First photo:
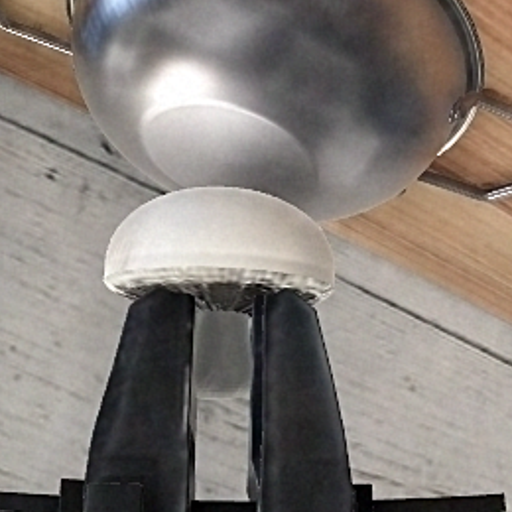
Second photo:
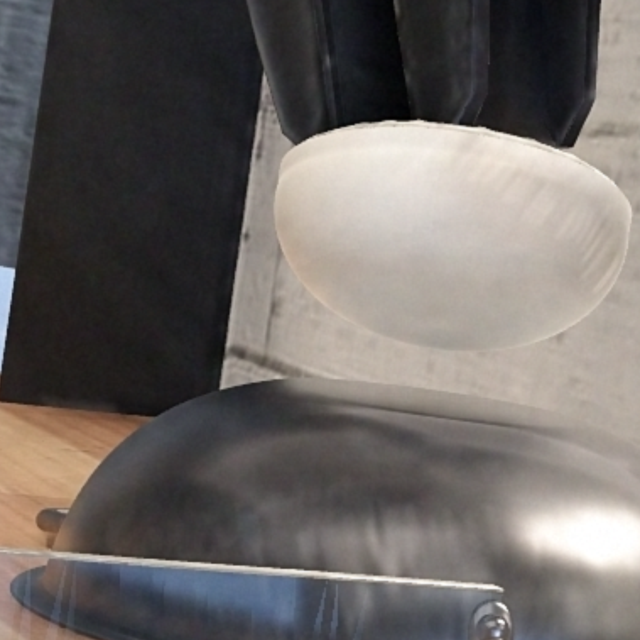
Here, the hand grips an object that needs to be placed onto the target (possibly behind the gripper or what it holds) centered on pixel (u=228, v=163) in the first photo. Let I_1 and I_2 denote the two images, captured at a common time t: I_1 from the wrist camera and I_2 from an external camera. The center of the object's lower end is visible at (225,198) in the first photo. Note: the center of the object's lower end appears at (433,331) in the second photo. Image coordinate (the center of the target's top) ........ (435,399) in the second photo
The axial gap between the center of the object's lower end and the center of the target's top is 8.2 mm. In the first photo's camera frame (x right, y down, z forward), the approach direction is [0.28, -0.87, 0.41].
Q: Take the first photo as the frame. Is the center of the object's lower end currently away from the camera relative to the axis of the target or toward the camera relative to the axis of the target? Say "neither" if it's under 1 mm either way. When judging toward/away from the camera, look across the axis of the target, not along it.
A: neither

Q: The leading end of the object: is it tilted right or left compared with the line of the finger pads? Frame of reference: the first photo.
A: Right

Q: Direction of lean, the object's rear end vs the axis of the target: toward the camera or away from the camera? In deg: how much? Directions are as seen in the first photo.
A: Away, 12 deg

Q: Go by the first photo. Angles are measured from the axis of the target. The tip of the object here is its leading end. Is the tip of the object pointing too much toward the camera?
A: Yes

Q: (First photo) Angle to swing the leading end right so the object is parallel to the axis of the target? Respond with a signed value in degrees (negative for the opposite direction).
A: 15

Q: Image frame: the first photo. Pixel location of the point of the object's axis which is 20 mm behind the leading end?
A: (219,296)

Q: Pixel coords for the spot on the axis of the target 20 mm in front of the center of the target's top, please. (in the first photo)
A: (198,246)

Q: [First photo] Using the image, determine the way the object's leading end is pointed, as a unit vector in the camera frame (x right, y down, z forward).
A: [0.05, -0.98, 0.19]

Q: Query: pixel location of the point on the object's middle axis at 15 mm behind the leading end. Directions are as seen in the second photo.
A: (450,218)

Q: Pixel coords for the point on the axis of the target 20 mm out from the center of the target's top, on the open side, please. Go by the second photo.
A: (457,240)

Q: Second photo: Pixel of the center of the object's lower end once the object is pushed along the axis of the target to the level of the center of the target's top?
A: (424,396)

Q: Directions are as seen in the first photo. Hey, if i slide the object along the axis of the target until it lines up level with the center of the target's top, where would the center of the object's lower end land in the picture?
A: (236,165)
